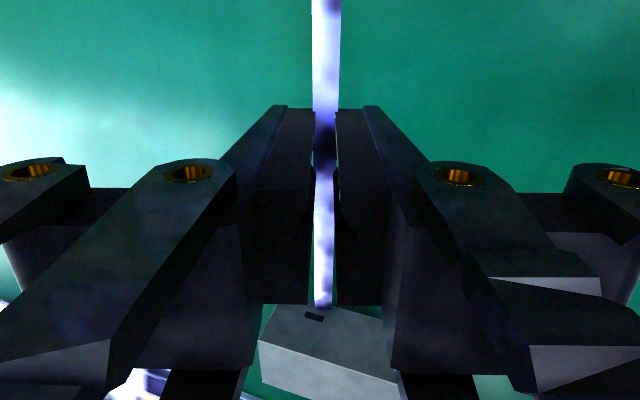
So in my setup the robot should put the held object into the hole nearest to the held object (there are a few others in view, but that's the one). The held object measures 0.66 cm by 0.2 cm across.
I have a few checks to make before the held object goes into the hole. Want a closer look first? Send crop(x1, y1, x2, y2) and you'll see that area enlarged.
crop(270, 230, 370, 330)
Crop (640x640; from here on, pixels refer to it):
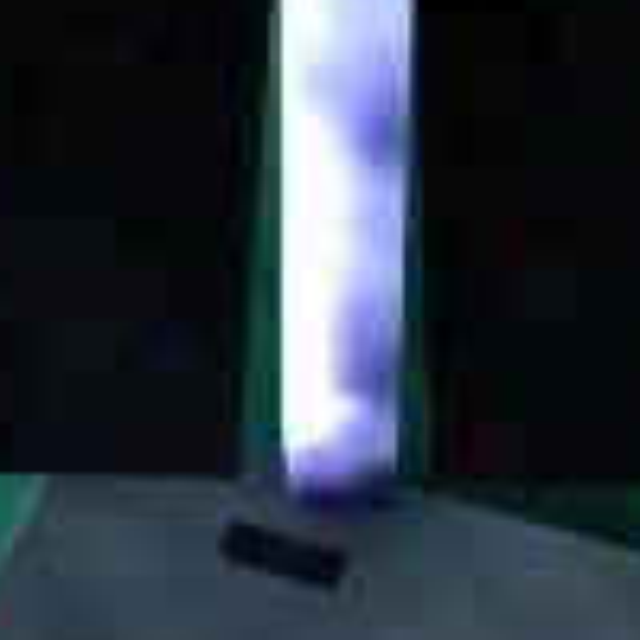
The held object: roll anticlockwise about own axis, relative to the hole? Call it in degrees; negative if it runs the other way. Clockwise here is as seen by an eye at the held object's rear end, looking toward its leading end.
16
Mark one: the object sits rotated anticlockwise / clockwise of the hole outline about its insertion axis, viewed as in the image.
anticlockwise
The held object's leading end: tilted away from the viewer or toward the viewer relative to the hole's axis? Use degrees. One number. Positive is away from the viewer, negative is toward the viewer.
0
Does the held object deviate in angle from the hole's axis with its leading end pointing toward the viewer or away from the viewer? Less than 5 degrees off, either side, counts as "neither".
neither
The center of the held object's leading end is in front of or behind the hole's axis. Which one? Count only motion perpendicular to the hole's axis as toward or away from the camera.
Behind
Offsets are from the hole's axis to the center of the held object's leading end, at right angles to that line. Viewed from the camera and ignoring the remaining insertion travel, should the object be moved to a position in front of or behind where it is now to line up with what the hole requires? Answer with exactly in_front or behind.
in_front
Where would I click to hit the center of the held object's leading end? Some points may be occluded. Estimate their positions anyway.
x=341, y=498
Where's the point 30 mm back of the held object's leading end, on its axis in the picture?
x=345, y=142
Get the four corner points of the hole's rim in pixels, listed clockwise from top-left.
x=233, y=520, x=349, y=554, x=335, y=591, x=217, y=556
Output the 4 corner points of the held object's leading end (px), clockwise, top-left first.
x=287, y=483, x=395, y=486, x=395, y=513, x=286, y=510
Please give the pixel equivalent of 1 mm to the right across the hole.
16.7
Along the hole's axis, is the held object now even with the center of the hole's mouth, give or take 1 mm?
Yes
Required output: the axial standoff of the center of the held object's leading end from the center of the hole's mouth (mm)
0.6 mm
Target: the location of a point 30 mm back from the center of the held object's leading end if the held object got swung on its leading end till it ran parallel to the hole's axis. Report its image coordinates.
x=358, y=143
